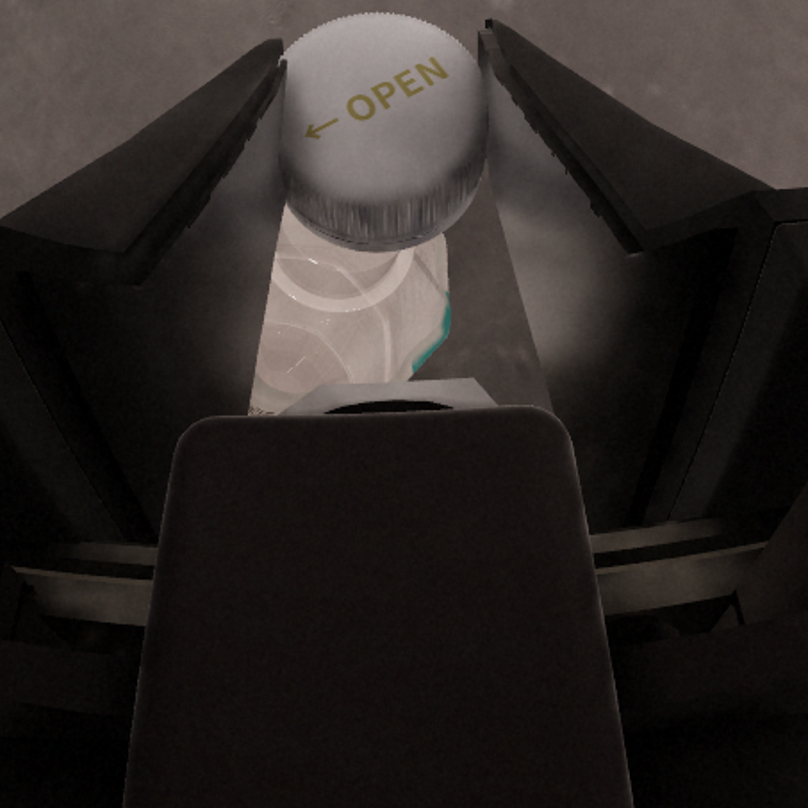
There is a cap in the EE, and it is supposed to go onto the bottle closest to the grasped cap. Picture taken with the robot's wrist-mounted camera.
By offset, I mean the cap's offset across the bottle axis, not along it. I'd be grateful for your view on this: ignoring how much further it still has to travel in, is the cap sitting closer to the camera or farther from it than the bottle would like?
closer
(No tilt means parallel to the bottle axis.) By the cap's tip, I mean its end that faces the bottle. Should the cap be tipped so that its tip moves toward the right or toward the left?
Its tip should move toward the left.
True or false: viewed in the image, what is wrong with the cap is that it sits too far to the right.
True
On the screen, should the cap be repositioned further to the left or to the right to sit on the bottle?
It should be repositioned further to the left.
